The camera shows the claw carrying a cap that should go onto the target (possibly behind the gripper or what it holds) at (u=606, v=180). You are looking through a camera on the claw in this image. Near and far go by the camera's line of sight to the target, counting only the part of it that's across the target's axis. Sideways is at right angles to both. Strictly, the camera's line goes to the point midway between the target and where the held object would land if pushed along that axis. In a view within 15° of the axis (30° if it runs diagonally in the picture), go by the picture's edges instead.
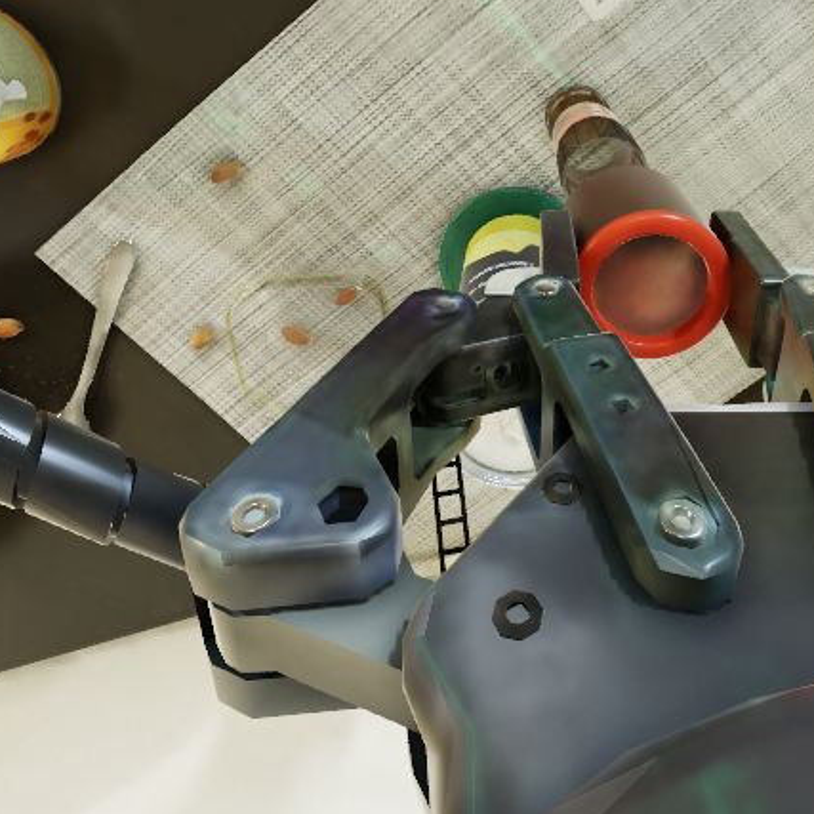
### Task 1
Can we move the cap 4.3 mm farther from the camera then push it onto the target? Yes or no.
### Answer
Yes. It's already straight, so go ahead.
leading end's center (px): (626, 230)
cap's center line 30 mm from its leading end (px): (643, 279)
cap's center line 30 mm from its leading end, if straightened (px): (645, 279)
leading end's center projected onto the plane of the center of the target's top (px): (602, 170)
